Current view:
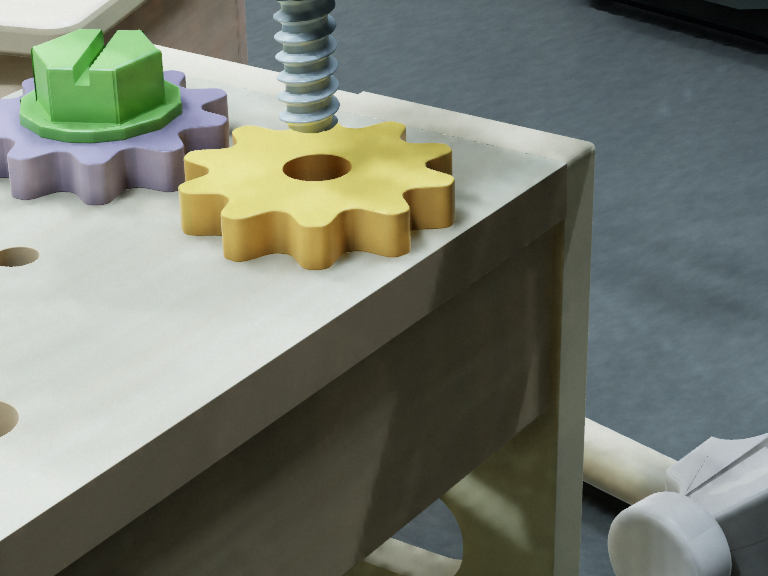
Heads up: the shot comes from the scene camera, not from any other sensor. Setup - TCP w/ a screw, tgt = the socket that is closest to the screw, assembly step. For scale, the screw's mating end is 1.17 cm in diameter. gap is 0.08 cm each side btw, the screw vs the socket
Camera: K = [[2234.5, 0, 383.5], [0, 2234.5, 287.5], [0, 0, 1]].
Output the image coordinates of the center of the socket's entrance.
(317, 167)
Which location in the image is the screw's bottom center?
(309, 123)
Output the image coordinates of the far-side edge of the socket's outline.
(316, 153)
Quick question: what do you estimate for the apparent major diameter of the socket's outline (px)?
69 px
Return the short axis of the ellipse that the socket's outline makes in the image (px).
27 px
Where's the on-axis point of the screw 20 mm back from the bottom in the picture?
(304, 24)
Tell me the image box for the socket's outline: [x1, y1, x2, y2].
[282, 153, 351, 180]
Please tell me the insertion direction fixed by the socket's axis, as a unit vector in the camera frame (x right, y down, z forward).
[0.03, 0.90, 0.44]
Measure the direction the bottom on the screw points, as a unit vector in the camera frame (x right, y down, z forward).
[0.03, 0.89, 0.45]
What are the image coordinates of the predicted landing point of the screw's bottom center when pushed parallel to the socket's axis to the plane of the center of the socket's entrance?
(311, 170)
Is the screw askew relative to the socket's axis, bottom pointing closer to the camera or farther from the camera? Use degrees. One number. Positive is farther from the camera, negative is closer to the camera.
+0.6
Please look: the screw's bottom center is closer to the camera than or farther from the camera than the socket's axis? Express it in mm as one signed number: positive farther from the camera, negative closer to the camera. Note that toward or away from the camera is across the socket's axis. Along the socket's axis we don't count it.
-1.4
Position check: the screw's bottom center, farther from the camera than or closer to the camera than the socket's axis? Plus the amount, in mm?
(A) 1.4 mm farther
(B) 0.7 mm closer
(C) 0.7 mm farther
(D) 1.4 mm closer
D
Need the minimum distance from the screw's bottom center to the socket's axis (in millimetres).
1.7 mm
